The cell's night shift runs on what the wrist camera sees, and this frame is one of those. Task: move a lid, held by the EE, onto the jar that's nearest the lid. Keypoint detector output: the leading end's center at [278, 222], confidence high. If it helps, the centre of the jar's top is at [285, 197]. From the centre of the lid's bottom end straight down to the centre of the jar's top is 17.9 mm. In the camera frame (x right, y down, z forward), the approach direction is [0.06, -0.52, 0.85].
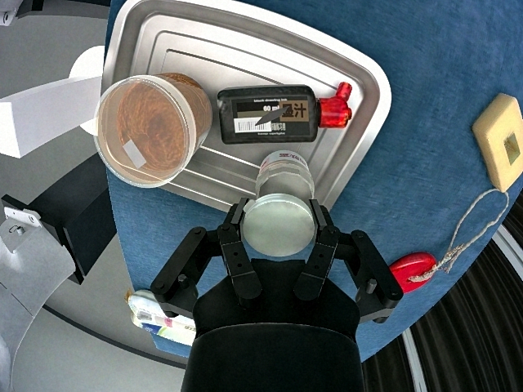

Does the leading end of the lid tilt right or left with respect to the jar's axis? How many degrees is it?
Right, 0.2°
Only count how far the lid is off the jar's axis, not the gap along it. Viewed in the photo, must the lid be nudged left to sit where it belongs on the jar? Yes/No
No
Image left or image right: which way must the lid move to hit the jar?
Image right
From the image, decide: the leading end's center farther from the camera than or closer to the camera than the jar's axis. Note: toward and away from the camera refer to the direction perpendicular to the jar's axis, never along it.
Farther
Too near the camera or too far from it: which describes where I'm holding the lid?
Too far from it.
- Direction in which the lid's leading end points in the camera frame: [0.07, -0.50, 0.86]
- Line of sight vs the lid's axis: 36.9°
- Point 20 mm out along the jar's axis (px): [285, 212]
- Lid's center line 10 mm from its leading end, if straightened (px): [278, 231]
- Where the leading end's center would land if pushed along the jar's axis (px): [278, 209]
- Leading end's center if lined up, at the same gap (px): [285, 210]
